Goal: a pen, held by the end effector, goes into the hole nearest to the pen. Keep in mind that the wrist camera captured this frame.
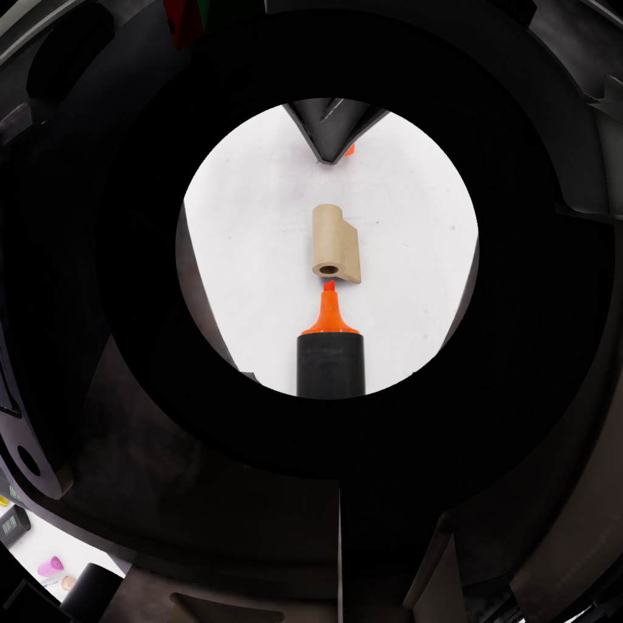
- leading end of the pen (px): [329, 281]
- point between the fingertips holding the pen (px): [331, 421]
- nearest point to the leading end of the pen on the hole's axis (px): [329, 286]
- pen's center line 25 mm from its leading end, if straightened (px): [330, 335]
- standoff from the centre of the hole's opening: 9.0 mm
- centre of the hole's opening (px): [328, 270]
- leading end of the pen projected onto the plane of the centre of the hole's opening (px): [328, 263]
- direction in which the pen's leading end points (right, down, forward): [0.01, -0.91, 0.42]
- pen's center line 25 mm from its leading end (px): [330, 333]
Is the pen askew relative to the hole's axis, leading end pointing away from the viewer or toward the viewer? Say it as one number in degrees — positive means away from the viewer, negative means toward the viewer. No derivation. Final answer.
6
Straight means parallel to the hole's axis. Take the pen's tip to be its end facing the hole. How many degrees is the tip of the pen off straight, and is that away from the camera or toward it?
6°, away from the camera
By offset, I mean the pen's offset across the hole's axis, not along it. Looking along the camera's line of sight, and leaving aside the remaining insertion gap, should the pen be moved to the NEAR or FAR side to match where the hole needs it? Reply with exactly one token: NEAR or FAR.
FAR
